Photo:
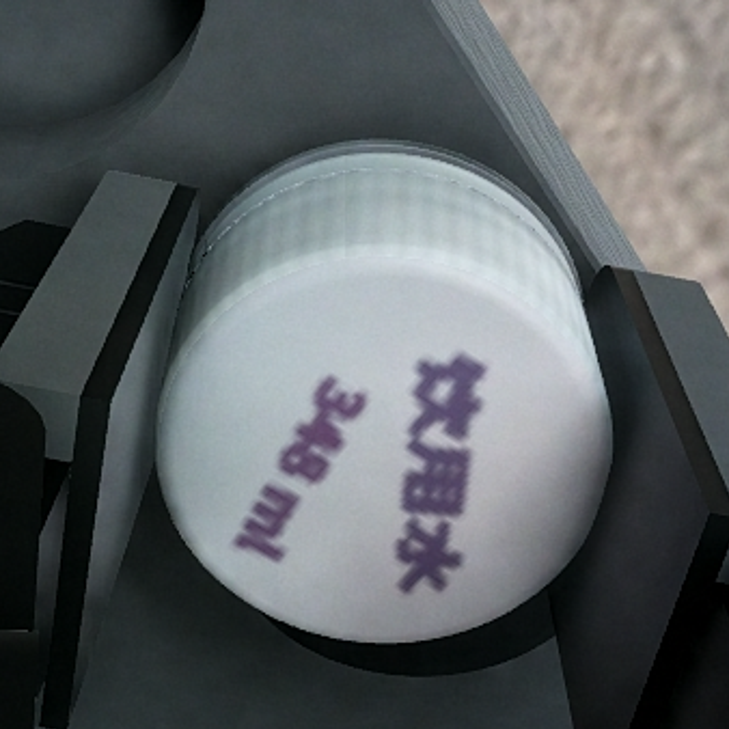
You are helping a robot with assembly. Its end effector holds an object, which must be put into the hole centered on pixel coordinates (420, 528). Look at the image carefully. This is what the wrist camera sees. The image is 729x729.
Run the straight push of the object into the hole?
Not yet. Tilt the object's tail end 4 degrees farther from the camera, pivoting on its leading end. Shift the object 2.9 mm right and 21.7 mm farther from the camera. Then guide it straight in.
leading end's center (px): x=378, y=335
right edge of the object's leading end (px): x=585, y=328
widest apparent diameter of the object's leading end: 409 px
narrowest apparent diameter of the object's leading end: 368 px
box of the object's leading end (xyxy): [175, 138, 583, 507]
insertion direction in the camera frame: [0.05, -0.52, 0.85]
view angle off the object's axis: 26 degrees
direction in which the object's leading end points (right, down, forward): [0.07, -0.47, 0.88]
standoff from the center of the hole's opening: 3.9 mm
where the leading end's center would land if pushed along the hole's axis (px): x=377, y=310
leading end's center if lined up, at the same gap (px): x=422, y=557
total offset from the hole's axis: 21.9 mm
